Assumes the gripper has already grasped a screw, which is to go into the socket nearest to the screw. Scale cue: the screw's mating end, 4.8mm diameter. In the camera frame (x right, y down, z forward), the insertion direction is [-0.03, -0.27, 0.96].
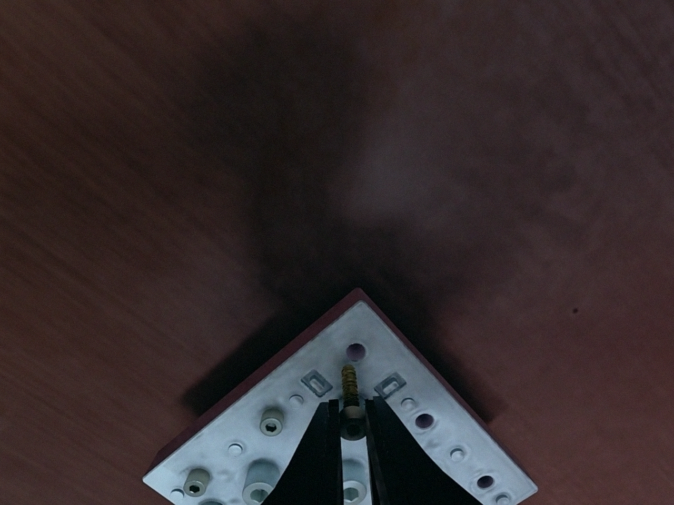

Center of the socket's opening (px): (355, 352)
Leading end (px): (348, 368)
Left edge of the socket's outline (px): (346, 353)
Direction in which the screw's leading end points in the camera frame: [-0.02, -0.33, 0.94]
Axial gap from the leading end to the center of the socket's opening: 2 mm
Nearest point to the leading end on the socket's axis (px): (356, 355)
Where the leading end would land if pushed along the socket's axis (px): (347, 365)
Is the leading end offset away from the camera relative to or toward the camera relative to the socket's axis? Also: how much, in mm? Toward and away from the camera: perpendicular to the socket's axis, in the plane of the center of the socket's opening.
Away, 4 mm
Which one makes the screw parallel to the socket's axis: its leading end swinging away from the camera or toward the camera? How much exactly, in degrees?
Away, 3.9°
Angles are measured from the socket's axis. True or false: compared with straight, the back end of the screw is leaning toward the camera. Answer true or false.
false
